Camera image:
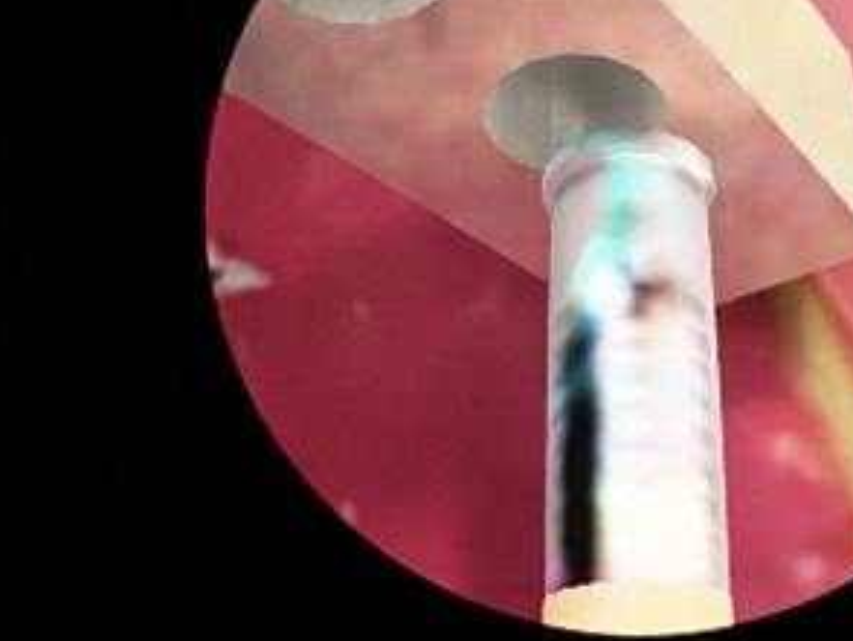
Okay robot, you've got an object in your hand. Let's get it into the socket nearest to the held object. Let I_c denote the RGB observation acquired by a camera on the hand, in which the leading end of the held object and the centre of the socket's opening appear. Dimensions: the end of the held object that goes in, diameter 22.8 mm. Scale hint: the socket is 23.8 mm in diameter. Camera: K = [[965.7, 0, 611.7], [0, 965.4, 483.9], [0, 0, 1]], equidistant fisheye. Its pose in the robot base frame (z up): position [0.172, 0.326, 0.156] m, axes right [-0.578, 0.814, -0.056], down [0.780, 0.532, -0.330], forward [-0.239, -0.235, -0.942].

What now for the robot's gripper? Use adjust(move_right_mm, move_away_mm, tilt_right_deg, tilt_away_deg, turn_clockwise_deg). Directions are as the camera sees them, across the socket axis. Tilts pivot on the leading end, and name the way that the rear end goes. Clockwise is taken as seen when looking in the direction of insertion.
adjust(-6.8, -9.9, 0, 0, 0)
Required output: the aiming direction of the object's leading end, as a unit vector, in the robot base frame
[-0.81, -0.59, 0.00]
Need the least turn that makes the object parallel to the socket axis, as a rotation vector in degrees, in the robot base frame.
[0, 0, 0]
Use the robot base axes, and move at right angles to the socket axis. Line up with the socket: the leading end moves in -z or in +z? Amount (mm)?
+z, 10.3 mm
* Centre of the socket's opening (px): (575, 118)
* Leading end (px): (628, 177)
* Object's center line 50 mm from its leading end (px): (636, 532)
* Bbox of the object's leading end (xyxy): [542, 121, 713, 225]
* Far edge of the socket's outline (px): (578, 174)
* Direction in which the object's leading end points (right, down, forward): [-0.01, -0.94, 0.33]
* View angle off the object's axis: 52°
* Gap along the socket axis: 2.3 mm
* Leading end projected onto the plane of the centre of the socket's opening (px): (627, 164)
